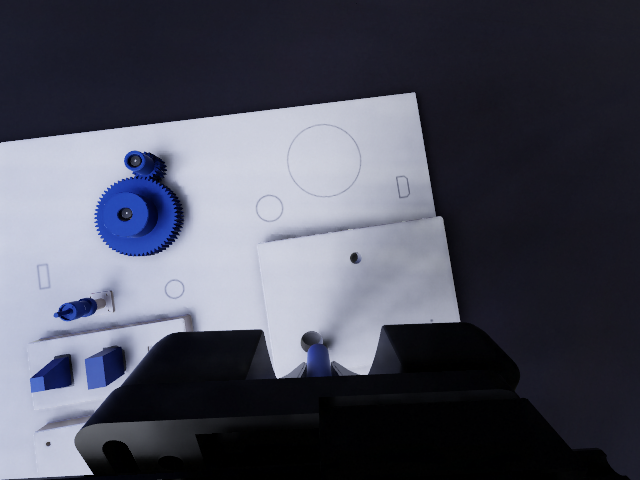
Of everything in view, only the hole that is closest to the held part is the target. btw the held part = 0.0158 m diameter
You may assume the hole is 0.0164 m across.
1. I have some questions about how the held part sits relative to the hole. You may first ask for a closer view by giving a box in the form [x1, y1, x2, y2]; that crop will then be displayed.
[280, 300, 380, 400]
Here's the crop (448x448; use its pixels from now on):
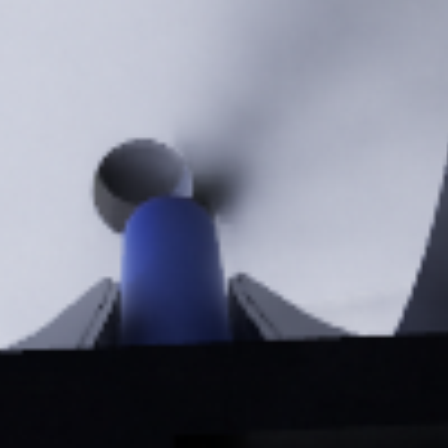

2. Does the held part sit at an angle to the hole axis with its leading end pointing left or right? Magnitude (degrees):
right, 1 degree

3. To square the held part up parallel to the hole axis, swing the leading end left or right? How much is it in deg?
left, 1 degree

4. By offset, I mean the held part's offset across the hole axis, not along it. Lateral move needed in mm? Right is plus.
-4.3 mm

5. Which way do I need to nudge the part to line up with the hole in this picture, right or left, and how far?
Left, 4.3 mm

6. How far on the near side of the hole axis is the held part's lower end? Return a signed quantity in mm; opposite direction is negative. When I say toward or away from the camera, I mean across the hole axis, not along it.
-6.0

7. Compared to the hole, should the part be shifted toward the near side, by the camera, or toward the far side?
Toward the near side, 6.0 mm.

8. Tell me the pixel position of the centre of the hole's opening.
x=141, y=189

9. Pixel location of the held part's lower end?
x=170, y=242

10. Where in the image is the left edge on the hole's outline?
x=92, y=192

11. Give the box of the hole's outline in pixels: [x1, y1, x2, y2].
[93, 139, 190, 238]

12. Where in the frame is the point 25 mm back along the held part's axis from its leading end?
x=174, y=323

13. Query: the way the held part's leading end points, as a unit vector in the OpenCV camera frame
[-0.03, 0.04, 1.00]

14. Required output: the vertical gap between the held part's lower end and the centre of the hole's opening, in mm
7.1 mm

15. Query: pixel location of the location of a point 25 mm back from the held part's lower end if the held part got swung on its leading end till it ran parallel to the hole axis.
x=176, y=325

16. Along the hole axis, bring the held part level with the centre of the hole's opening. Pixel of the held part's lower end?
x=168, y=223

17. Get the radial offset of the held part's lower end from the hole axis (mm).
7.4 mm
